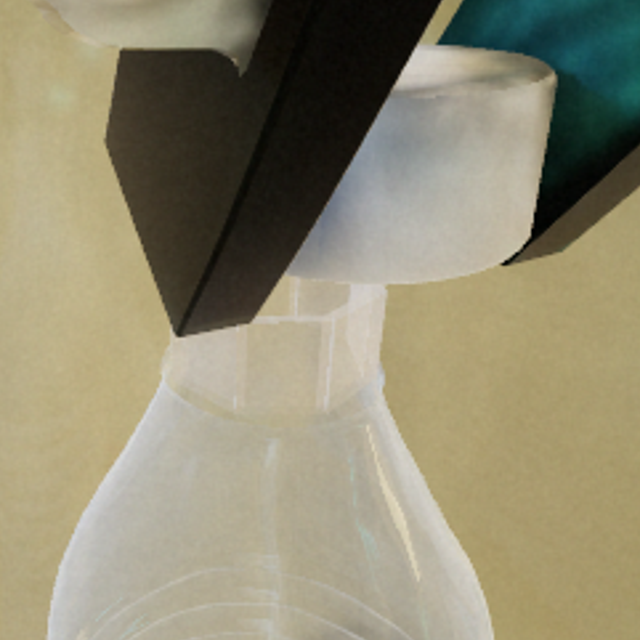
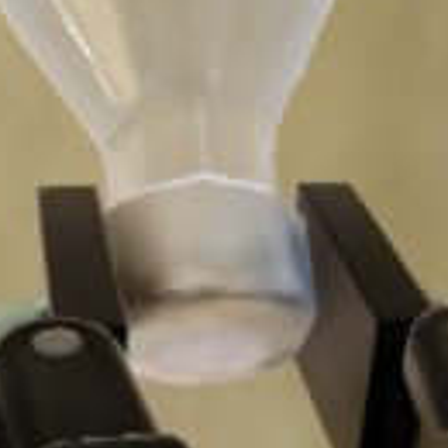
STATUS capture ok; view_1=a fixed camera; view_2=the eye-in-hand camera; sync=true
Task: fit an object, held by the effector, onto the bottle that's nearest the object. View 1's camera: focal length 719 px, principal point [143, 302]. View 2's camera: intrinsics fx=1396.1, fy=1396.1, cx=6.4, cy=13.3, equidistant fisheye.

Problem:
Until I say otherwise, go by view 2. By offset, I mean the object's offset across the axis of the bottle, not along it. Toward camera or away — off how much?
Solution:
10.1 mm toward the camera.
